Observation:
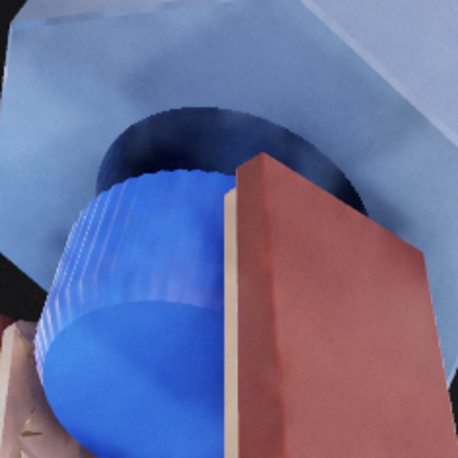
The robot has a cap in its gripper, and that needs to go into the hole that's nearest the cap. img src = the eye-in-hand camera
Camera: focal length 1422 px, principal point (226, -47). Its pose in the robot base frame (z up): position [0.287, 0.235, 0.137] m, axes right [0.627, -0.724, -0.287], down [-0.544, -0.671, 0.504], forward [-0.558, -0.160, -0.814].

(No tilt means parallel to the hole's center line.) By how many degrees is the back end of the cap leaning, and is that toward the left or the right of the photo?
8°, toward the right.
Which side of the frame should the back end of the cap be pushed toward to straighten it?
Left
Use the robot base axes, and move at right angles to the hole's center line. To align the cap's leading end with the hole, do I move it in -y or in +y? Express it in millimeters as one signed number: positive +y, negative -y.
+1.1
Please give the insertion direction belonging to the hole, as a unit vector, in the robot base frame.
[0.00, 0.00, -1.00]
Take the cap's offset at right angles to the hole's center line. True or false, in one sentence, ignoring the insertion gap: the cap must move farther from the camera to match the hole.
False, it must not move farther from the camera.
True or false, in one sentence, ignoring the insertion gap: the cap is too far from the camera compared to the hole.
True, it is too far from the camera.
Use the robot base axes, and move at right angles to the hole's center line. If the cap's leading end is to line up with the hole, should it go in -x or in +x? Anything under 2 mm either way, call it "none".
+x
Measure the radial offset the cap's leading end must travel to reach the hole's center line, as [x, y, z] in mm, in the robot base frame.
[2.9, 1.1, 0.0]
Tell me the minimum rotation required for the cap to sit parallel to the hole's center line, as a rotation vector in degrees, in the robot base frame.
[-7, -3, 0]
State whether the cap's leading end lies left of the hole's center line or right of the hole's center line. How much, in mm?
left, 0.1 mm
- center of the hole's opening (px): (231, 224)
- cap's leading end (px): (206, 277)
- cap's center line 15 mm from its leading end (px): (180, 391)
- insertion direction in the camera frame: [0.29, -0.50, 0.81]
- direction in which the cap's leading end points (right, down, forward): [0.16, -0.55, 0.82]
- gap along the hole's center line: 5.5 mm
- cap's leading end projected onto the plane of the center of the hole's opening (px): (221, 243)
